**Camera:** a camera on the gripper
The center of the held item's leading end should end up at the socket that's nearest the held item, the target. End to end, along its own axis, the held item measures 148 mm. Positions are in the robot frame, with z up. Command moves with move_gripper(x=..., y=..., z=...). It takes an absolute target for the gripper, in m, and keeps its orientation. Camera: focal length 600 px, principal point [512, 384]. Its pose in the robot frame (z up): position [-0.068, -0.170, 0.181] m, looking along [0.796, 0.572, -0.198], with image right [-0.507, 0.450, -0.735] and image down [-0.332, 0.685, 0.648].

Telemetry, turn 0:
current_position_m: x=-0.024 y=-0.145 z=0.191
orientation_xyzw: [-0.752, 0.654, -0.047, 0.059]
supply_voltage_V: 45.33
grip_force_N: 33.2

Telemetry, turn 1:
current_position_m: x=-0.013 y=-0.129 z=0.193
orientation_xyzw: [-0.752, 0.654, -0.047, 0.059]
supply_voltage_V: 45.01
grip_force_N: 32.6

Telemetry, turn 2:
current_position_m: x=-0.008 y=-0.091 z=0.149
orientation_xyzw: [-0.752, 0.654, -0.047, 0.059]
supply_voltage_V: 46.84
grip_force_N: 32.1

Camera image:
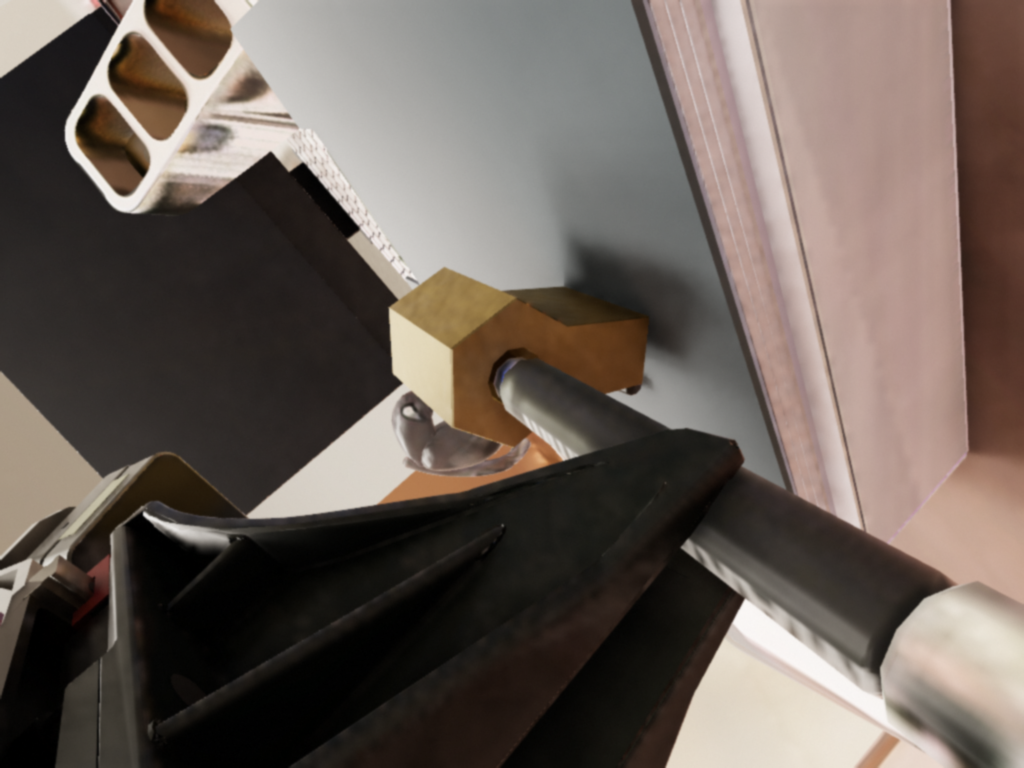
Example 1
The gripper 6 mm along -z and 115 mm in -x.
move_gripper(x=-0.123, y=-0.091, z=0.143)
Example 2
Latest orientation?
[-0.752, 0.654, -0.047, 0.059]
